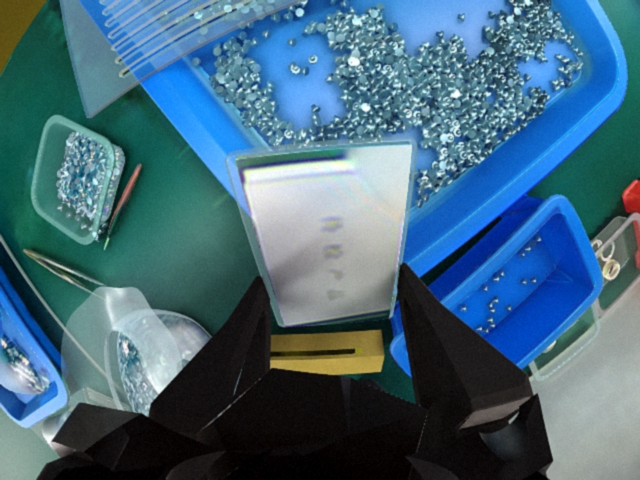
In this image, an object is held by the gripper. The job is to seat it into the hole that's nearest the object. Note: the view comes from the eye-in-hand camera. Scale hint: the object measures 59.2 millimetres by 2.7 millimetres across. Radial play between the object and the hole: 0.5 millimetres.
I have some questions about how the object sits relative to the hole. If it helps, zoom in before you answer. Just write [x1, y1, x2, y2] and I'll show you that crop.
[180, 110, 520, 450]
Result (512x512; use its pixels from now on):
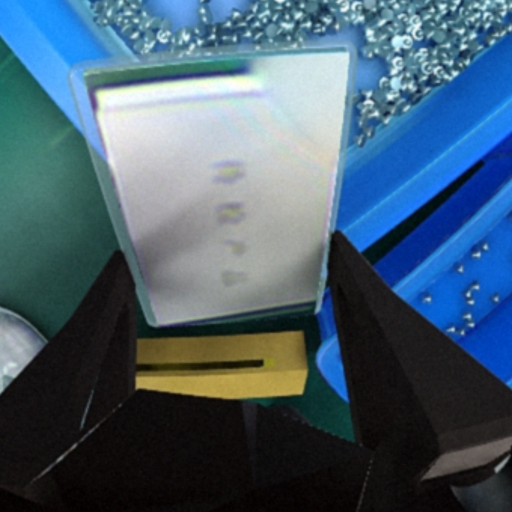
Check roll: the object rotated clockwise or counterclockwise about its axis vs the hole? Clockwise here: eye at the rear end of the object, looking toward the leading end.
Counterclockwise
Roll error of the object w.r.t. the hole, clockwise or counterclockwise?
Counterclockwise
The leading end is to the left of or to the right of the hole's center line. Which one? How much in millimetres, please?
Right, 18.5 mm
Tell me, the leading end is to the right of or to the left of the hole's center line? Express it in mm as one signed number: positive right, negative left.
+18.5
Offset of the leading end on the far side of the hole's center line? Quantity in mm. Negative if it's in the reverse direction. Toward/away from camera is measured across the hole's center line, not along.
-6.2
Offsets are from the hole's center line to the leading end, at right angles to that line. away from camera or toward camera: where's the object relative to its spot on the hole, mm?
toward camera, 6.2 mm
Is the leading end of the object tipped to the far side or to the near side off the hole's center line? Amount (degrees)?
Near side, 1 degree
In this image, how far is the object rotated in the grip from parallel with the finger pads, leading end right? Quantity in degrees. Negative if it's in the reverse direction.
-1
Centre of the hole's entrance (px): (193, 366)
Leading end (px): (234, 320)
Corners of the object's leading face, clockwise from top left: (150, 322), (317, 309), (319, 315), (149, 329)
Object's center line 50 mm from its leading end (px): (226, 224)
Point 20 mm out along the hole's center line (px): (187, 346)
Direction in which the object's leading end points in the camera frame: [0.08, 0.70, 0.71]
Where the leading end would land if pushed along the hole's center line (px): (238, 371)
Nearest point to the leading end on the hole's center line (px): (178, 314)
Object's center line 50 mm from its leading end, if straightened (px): (225, 227)
